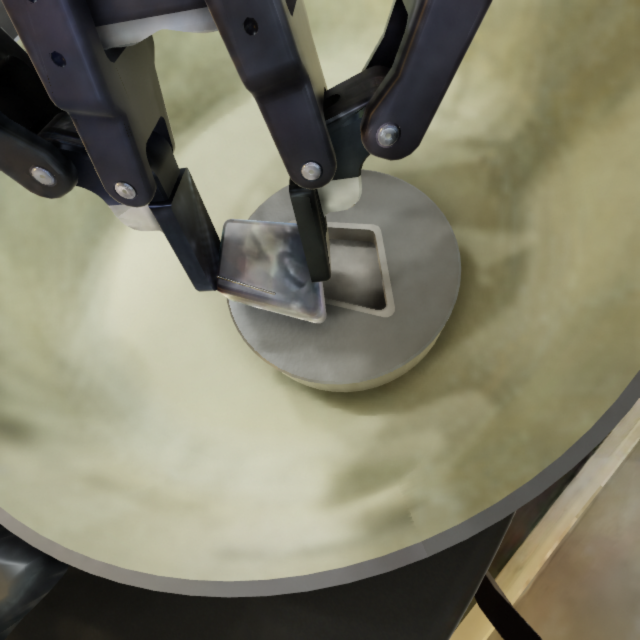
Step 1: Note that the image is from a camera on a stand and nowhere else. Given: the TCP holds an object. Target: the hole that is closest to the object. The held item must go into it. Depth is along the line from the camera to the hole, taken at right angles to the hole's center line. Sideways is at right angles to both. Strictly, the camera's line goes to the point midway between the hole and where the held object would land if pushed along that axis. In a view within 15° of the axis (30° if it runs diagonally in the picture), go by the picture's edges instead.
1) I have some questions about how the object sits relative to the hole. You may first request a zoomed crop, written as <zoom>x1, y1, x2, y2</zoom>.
<zoom>120, 110, 440, 430</zoom>
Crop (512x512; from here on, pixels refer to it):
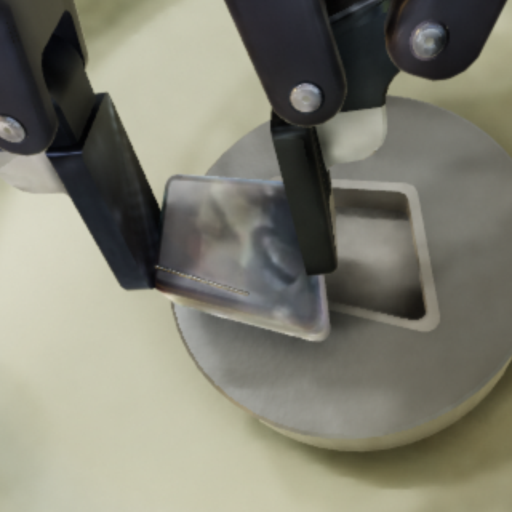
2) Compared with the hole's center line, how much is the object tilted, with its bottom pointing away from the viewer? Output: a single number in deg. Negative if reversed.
4
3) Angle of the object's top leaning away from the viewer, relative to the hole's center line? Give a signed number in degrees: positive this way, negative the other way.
-4
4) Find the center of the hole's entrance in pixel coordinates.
[346, 248]
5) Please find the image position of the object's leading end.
[255, 268]
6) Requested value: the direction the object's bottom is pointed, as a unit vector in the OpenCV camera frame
[0.16, 0.24, 0.96]
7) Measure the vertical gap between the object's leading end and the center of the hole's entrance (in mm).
4.9
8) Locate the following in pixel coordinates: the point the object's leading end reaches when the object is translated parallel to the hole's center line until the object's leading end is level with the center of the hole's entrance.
[261, 276]
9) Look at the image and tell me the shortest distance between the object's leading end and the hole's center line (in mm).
23.3
